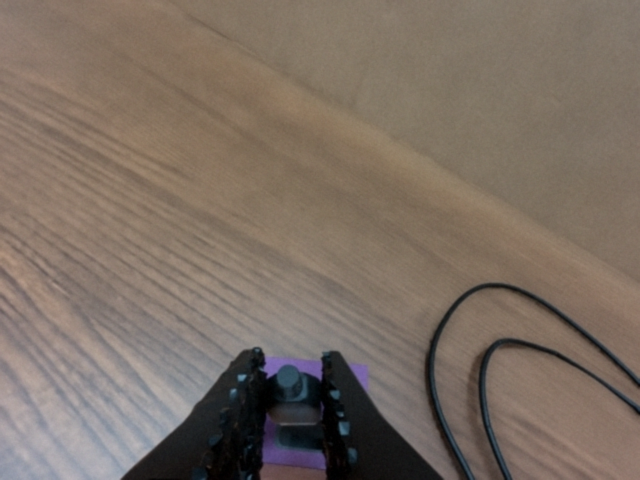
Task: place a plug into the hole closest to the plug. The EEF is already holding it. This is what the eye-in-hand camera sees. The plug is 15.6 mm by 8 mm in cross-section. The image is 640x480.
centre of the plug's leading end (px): (298, 417)
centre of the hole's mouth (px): (303, 432)
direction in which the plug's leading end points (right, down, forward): [0.01, 0.65, 0.76]
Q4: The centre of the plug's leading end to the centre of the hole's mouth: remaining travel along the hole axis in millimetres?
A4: Unclear when looking along the axis: probably 5 to 20 mm. A side view would settle it.
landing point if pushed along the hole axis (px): (301, 428)
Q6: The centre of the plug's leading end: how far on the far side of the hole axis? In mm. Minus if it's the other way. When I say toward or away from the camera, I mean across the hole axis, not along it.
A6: 1.7
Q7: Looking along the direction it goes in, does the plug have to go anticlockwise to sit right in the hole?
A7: No
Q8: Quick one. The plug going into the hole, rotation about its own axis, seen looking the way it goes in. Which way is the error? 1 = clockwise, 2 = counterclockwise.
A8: 2
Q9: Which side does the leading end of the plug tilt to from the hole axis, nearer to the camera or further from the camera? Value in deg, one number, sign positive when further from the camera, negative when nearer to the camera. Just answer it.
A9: 5.0
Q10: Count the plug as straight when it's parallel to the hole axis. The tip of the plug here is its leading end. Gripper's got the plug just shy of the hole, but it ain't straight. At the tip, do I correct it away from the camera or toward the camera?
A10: Toward
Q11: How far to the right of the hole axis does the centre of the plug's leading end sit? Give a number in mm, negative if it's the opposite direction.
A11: -0.5
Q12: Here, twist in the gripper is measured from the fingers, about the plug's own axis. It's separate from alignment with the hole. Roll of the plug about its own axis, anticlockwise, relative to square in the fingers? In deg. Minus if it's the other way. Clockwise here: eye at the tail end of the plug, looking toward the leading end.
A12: -1.7
